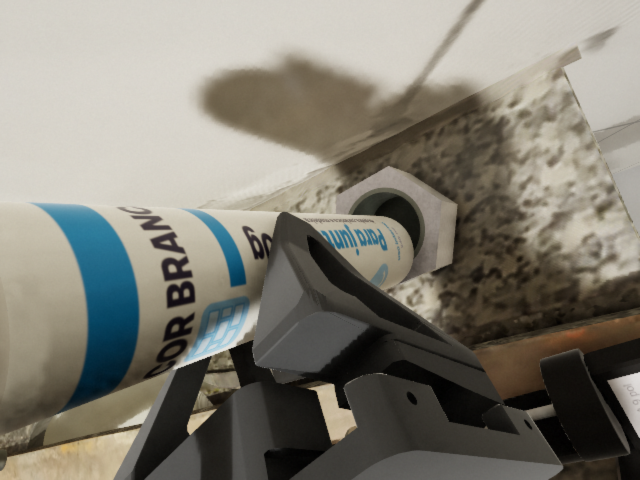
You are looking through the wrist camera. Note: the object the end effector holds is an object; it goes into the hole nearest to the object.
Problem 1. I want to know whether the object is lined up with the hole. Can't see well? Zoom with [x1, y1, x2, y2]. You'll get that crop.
[160, 150, 420, 410]
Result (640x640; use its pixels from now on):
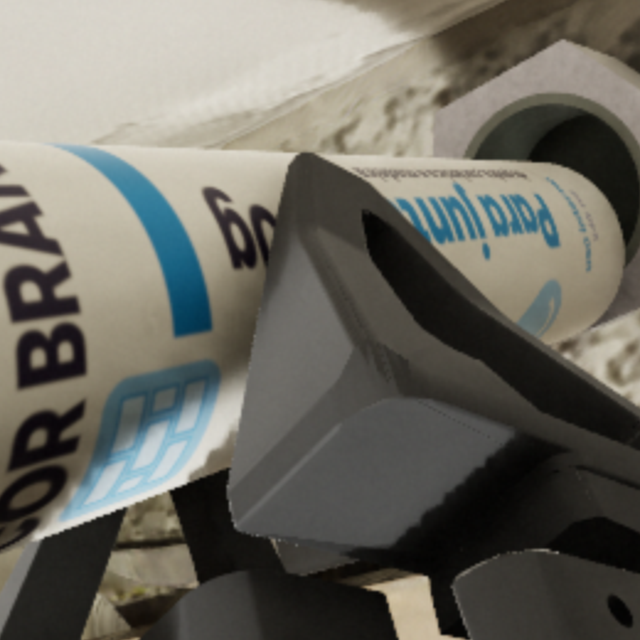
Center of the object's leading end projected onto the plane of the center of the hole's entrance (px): [542, 251]
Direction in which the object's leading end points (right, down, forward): [0.49, -0.03, 0.87]
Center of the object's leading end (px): [536, 252]
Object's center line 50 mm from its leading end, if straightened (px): [452, 263]
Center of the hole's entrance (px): [549, 196]
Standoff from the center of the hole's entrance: 4 mm

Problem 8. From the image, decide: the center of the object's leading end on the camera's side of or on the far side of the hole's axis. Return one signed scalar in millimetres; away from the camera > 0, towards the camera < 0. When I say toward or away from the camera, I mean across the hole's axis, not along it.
3

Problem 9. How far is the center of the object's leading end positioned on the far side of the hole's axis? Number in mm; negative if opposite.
3
